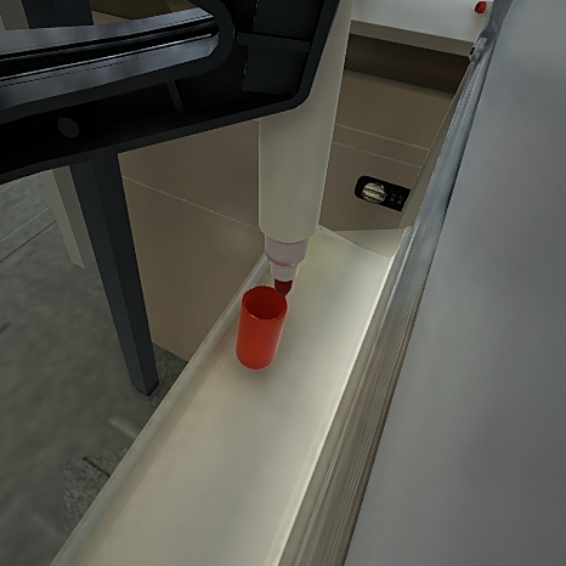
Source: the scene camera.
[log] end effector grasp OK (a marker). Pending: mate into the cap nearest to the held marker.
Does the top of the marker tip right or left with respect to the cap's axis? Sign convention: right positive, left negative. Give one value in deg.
-4
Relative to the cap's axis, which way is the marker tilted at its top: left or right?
Left
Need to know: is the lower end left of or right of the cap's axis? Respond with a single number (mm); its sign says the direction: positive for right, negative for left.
+4
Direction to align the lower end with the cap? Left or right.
Left
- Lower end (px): [282, 295]
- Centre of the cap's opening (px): [264, 302]
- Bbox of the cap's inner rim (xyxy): [244, 287, 284, 318]
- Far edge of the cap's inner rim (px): [267, 288]
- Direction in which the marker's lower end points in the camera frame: [0.06, 0.66, 0.75]
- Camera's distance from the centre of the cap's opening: 9.4 cm
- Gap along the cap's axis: 3 mm
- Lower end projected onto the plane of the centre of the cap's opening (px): [280, 303]
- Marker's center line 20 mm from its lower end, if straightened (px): [296, 225]
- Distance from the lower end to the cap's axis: 4 mm
